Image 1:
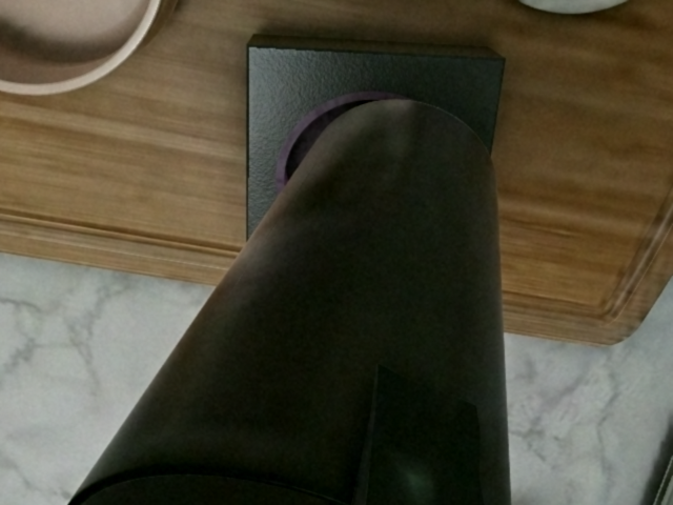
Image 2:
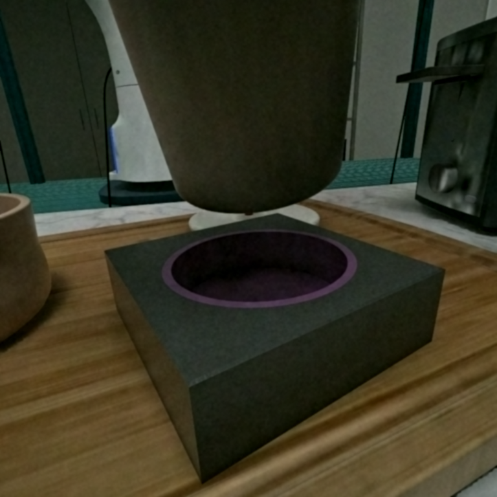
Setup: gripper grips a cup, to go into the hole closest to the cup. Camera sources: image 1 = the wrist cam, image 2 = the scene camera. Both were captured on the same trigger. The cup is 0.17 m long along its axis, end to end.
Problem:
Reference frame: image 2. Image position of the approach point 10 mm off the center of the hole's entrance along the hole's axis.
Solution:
(258, 236)
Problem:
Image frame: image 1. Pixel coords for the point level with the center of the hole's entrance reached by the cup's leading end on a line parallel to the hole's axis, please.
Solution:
(392, 155)
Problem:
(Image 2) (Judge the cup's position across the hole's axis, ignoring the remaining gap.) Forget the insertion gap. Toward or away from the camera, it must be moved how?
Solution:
Toward the camera
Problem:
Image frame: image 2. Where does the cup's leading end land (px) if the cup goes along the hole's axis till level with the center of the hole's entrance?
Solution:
(259, 245)
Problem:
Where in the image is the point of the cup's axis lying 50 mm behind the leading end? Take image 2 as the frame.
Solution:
(242, 38)
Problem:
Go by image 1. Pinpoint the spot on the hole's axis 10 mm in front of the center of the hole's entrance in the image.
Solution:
(371, 189)
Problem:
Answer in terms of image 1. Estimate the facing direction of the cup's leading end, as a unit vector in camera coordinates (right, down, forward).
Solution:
[0.22, -0.58, 0.79]
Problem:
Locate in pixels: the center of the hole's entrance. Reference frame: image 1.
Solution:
(370, 181)
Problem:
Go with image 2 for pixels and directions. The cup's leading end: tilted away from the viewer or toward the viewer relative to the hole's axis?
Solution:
away
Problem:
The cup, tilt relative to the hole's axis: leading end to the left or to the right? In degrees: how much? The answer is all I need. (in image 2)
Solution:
right, 5 degrees
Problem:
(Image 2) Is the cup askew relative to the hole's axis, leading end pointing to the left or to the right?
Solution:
right
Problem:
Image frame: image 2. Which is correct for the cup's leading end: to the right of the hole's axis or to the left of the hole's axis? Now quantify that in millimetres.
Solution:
0 mm
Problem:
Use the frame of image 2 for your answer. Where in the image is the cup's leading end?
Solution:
(257, 171)
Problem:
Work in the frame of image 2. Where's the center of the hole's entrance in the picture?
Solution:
(259, 258)
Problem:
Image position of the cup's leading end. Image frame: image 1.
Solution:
(401, 181)
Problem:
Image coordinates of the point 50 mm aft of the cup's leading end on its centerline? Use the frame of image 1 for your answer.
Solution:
(378, 256)
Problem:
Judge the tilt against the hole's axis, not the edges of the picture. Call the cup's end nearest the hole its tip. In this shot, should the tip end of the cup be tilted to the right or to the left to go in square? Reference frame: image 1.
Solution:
It should be tilted to the left.
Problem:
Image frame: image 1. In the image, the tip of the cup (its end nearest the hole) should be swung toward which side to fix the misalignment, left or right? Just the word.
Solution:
left
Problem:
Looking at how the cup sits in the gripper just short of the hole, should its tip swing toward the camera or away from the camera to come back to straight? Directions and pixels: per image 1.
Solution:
Its tip should swing 7° away from the camera.
